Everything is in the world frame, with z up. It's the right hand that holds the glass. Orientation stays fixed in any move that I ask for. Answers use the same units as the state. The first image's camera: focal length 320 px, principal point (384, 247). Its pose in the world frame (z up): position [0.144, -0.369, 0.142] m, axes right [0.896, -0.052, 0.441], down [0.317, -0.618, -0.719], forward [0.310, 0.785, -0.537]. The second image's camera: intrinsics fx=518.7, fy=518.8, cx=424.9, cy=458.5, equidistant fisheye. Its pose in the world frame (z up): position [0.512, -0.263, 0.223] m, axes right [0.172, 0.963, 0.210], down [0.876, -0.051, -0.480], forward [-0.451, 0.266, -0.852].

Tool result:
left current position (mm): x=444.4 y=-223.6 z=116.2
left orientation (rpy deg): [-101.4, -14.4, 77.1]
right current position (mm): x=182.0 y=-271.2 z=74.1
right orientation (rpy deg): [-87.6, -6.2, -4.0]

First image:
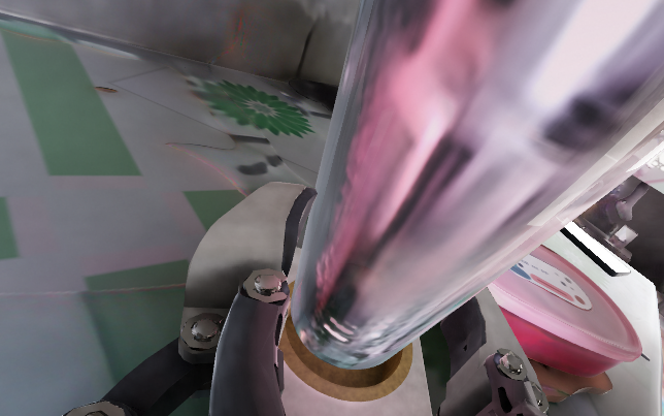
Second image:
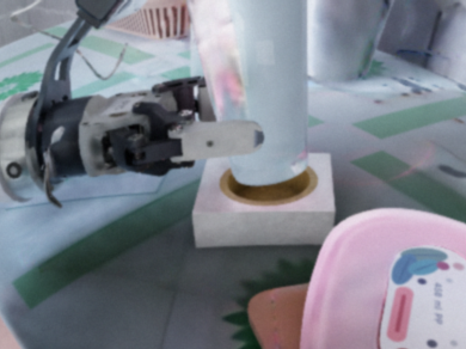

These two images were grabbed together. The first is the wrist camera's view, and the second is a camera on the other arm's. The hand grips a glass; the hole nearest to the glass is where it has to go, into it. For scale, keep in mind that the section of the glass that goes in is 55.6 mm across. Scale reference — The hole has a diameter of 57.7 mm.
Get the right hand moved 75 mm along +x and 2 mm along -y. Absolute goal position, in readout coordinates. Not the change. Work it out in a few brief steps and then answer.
Now at x=182.0 y=-271.2 z=74.1
Move by x=75.0 y=-2.0 z=0.0
x: 182.0 + 75.0 = 257.0
y: -271.2 - 2.0 = -273.2
z: 74.1 + 0.0 = 74.1
=> x=257.0 y=-273.2 z=74.1
